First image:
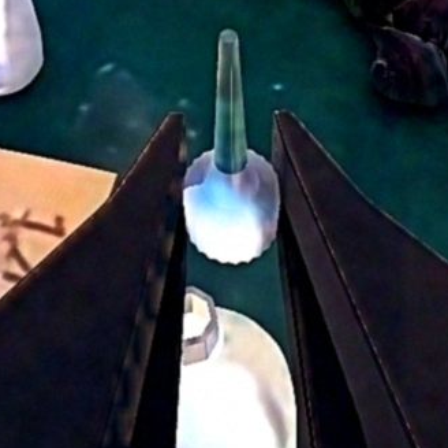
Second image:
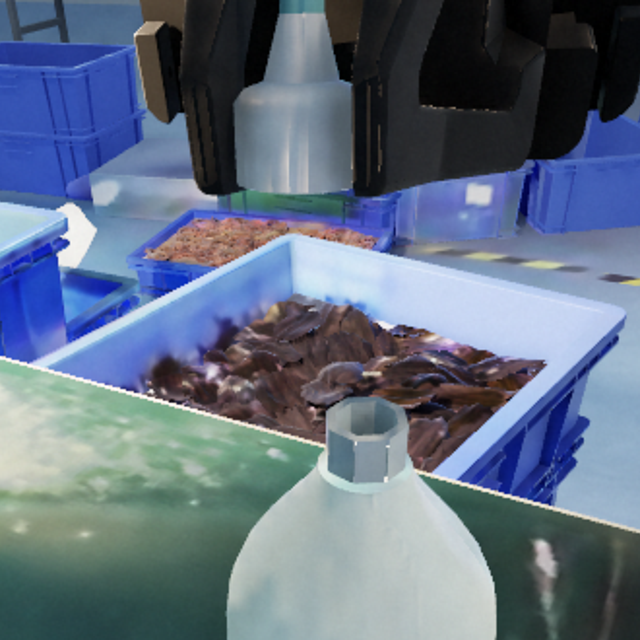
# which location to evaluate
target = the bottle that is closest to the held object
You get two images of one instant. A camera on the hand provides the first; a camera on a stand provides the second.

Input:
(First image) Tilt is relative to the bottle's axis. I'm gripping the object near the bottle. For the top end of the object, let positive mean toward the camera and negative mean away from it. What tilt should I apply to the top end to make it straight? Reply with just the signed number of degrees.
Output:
-8
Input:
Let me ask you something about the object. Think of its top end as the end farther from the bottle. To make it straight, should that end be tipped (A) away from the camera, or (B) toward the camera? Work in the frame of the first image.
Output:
A
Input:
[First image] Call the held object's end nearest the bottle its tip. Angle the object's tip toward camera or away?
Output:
toward
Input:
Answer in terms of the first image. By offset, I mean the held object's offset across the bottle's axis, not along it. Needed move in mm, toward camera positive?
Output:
-1.1 mm
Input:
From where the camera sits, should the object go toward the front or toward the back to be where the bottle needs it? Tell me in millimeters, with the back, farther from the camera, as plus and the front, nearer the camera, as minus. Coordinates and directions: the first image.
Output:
+1.1 mm
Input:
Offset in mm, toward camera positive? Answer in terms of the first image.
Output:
1.1 mm
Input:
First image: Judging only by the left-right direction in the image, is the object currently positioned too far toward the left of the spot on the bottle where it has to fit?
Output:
No
